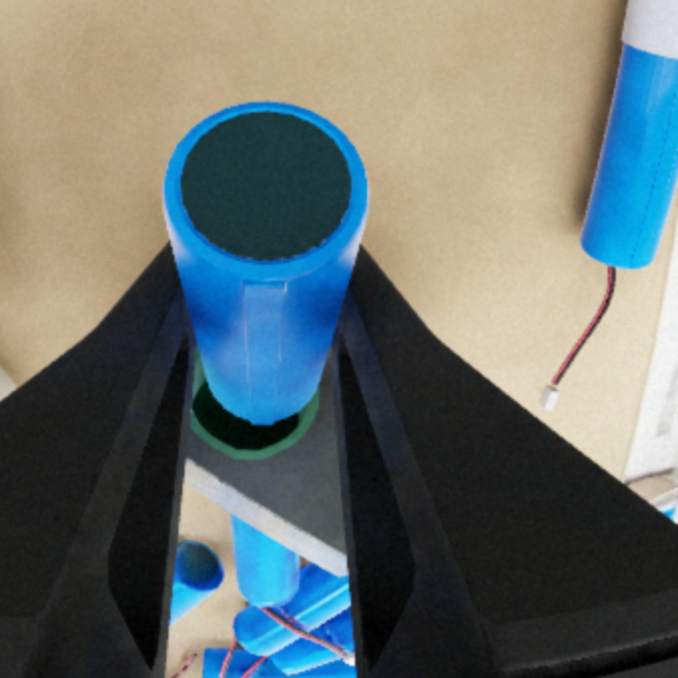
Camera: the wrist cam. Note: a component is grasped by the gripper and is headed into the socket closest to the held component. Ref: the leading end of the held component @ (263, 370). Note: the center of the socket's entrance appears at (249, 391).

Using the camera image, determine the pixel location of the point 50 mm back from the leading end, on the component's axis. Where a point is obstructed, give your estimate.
(264, 273)
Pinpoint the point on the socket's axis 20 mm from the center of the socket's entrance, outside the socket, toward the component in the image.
(255, 361)
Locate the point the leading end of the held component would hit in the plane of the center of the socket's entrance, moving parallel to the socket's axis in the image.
(262, 372)
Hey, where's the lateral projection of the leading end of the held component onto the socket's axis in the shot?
(250, 389)
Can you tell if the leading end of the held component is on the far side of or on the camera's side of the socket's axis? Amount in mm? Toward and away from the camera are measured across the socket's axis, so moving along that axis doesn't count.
far side, 4.4 mm
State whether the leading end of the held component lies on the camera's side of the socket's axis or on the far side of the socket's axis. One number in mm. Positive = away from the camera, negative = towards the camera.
4.4
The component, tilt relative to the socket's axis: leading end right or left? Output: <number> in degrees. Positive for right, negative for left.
3
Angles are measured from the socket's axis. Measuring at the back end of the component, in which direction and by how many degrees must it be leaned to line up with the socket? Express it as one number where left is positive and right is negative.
-3°
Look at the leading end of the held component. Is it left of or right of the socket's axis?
right
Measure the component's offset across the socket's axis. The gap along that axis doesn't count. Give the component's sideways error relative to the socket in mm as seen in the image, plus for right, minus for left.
+1.7 mm
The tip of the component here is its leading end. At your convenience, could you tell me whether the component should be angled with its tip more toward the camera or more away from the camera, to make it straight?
Toward
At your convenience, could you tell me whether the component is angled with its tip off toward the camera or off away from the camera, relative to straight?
Away
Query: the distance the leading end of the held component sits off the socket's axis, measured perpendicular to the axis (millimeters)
4.7 mm
